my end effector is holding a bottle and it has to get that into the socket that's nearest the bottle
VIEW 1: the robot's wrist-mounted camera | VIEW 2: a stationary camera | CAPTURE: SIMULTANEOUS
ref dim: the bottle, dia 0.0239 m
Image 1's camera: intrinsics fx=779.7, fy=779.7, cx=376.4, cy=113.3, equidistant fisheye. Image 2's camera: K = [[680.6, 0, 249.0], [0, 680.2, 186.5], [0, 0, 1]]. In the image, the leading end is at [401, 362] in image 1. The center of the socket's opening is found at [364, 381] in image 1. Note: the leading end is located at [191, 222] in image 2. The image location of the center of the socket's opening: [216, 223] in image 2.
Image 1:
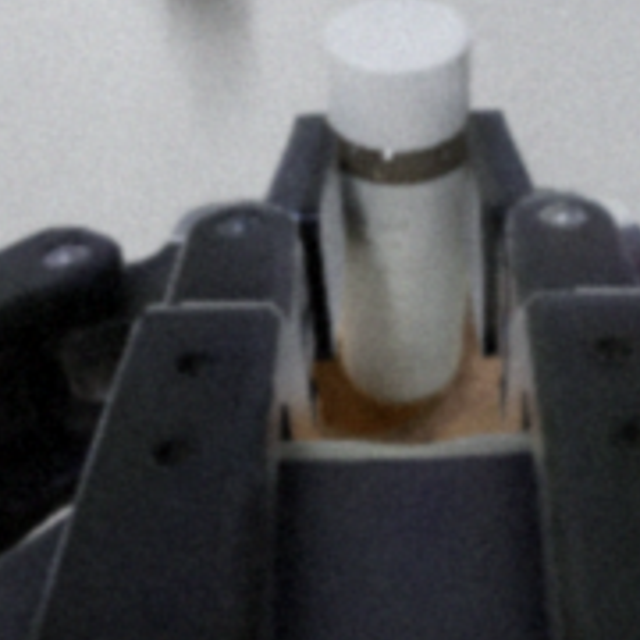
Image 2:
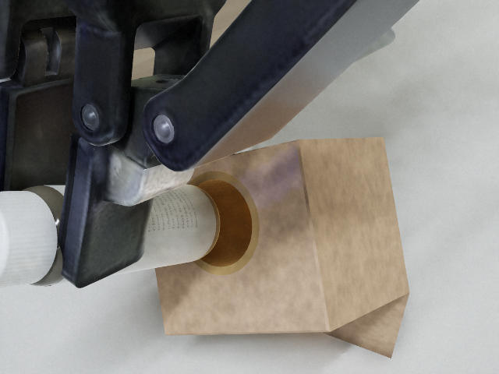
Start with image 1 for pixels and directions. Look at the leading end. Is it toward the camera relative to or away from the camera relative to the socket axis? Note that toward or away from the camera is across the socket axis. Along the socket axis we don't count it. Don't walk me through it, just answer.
away
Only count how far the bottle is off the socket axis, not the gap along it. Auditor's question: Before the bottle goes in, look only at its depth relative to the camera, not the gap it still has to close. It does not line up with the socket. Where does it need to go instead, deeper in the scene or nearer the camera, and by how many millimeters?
Nearer the camera, 4 mm
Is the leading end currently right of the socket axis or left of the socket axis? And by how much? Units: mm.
right, 7 mm
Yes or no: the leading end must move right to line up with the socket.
no
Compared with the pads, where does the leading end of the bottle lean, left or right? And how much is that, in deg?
left, 1°
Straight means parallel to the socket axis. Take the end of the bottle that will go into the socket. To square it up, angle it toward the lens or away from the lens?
Toward the lens
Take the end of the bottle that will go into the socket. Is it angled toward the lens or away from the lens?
Away from the lens
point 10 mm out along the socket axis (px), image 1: [364, 349]
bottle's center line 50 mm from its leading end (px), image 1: [399, 179]
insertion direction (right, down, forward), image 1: [-0.01, 0.86, 0.51]
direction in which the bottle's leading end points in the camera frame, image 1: [0.03, 0.81, 0.59]
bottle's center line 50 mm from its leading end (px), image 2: [70, 233]
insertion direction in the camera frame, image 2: [0.59, -0.07, 0.81]
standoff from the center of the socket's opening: 2 mm
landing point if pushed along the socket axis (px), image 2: [195, 221]
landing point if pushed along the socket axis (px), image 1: [401, 368]
